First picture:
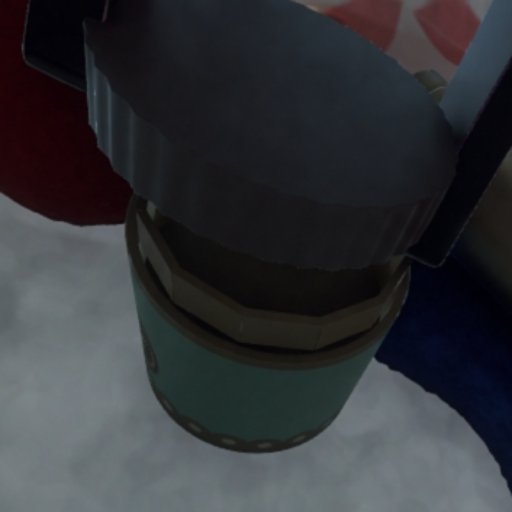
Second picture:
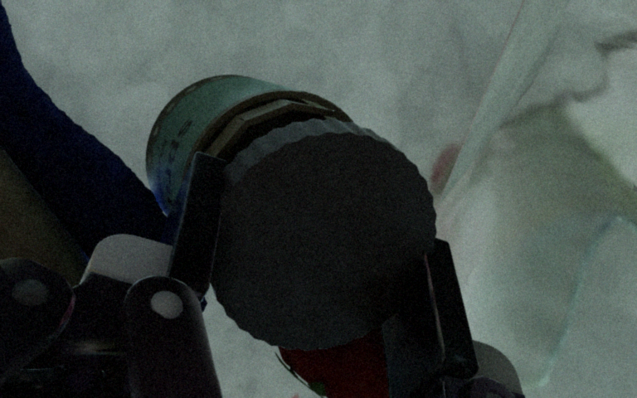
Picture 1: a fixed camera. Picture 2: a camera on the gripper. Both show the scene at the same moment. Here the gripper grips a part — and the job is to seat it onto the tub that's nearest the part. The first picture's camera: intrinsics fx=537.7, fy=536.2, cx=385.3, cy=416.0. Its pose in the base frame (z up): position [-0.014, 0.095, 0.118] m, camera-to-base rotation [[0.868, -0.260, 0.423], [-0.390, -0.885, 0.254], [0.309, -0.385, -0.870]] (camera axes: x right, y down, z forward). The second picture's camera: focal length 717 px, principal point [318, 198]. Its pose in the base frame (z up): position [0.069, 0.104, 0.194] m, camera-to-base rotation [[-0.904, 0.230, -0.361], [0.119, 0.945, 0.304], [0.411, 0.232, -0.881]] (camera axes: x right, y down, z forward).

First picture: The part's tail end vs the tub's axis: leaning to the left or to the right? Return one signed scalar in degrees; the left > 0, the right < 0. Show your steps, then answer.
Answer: Leading end at [278, 148]
10 mm back along its center line: [295, 79]
If it were straight, that would be at [289, 85]
The difference has a component of 5.0 px to the right
At about 8.06 px/mm, that's 5.0 / 8.06 = 0.6 mm
Its tail end leans asin(0.6 / 10) = 3° that way, so its leading end points to the left
Answer: -3
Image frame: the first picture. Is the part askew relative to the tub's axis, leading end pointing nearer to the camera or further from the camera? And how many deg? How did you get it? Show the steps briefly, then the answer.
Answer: Leading end at [278, 148]
10 mm back along its center line: [295, 79]
If it were straight, that would be at [289, 85]
The difference has a component of 8.3 px further from the camera
At about 5.03 px/mm, that's 8.3 / 5.03 = 1.7 mm
Its tail end leans asin(1.7 / 10) = 10° that way, so its leading end points nearer to the camera
Answer: 10 deg nearer
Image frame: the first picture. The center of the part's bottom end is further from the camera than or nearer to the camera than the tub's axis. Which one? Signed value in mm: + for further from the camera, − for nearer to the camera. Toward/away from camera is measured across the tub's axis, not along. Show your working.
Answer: The first picture: leading end at [278, 148], tub at [286, 208]
The second picture: leading end at [313, 228], tub at [296, 199]
Let g be the gap along the axis, d the offset away from the first picture's camera, and s the offset to the right in the first picture
s ≈ -2.6 mm
In the first picture it looks 7.7 mm out along the axis: 0.7 g + 0.71 d + 0.01 s = 7.7
In the second picture it looks 3.4 mm across the axis (down is positive): 0.97 d + 0.25 s = 3.4
Solving: g = 6.8 mm, d = 4.2 mm
Answer: 4.2
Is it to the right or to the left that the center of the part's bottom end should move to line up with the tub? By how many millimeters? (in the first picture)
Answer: 2.6 mm right
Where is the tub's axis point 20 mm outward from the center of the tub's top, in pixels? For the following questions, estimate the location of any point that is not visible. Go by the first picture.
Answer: [310, 89]
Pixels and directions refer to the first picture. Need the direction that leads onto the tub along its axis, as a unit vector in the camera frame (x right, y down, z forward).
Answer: [-0.31, 0.39, 0.87]
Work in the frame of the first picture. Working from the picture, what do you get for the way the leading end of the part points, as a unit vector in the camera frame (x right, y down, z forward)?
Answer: [-0.37, 0.52, 0.77]
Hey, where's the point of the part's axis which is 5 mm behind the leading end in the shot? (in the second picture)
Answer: [320, 237]
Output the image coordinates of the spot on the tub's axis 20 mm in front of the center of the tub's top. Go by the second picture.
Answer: [335, 223]
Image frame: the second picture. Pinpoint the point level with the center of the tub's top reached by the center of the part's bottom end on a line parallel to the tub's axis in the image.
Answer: [301, 220]
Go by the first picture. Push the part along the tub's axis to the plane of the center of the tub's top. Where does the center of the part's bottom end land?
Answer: [272, 183]
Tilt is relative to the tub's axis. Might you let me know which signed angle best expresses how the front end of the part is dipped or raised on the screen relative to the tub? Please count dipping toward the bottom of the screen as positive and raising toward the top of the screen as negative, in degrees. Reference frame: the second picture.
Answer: -8°
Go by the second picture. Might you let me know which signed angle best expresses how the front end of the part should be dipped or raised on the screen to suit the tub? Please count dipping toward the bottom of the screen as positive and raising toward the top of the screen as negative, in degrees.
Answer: +8°
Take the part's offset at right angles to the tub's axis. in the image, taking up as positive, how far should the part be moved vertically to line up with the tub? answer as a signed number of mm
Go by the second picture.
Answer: +4.8 mm
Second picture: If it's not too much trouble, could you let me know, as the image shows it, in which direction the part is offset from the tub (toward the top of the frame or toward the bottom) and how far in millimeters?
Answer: Toward the bottom of the frame, 4.8 mm
